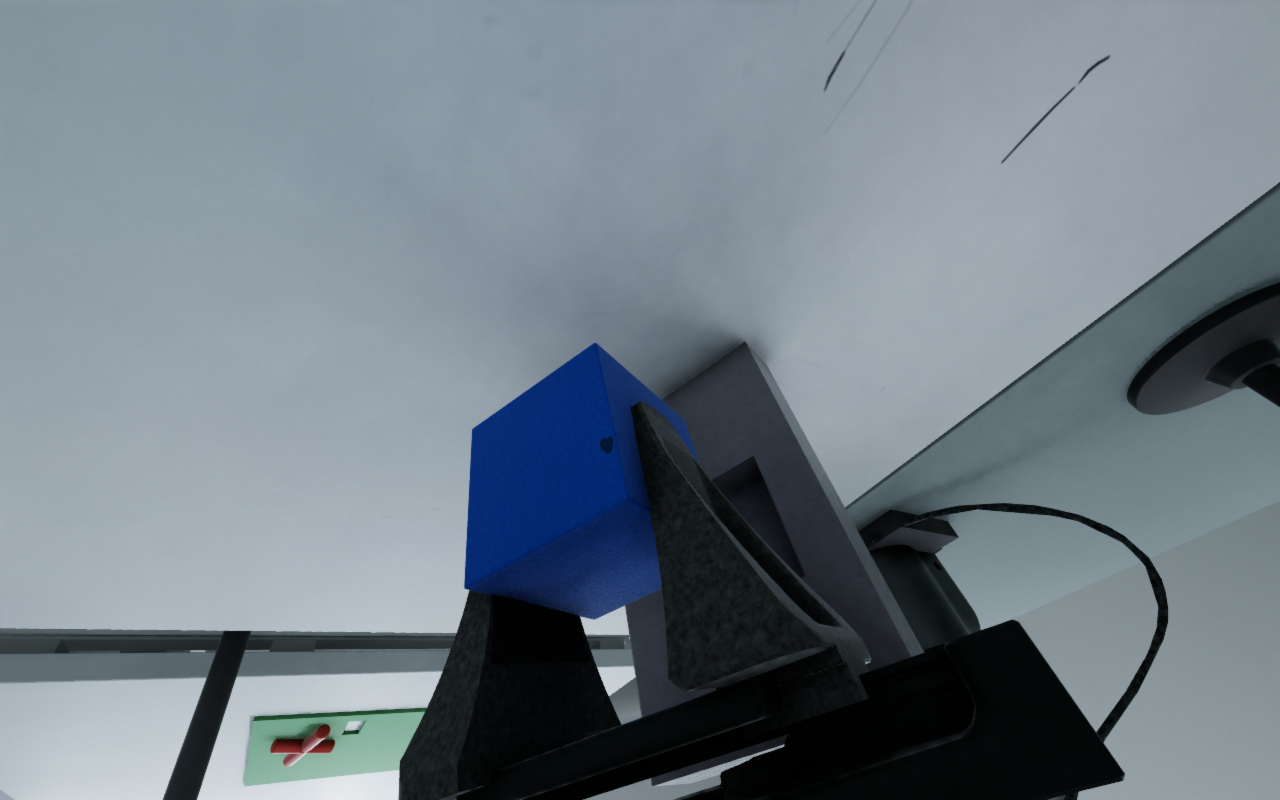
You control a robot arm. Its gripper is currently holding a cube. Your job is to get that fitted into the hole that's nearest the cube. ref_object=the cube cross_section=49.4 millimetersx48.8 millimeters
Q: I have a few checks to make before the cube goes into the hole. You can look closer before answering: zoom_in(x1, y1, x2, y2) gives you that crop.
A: zoom_in(540, 340, 980, 780)
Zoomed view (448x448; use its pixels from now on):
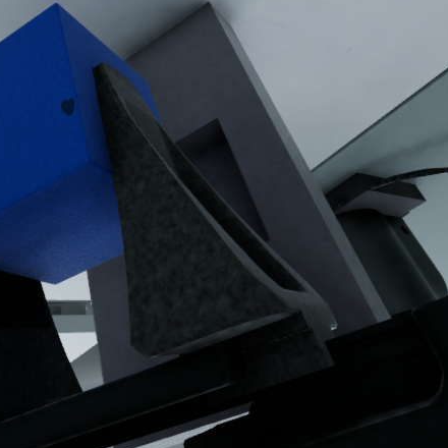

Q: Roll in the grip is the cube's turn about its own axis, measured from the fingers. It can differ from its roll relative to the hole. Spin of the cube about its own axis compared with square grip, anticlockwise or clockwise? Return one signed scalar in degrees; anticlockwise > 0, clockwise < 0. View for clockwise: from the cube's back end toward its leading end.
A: 0
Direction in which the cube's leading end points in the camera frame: [0.56, 0.47, 0.68]
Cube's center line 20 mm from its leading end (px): (66, 157)
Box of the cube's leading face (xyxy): [38, 82, 196, 286]
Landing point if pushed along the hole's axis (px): (177, 214)

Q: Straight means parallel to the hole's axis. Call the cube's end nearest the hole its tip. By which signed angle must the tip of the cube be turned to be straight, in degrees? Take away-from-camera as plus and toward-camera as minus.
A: -5°
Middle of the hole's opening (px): (184, 202)

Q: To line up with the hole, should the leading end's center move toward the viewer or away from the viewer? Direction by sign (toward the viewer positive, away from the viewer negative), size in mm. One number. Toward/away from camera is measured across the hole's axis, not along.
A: 0.6
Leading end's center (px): (105, 178)
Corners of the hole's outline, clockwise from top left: (120, 174), (217, 117), (270, 240), (147, 296)
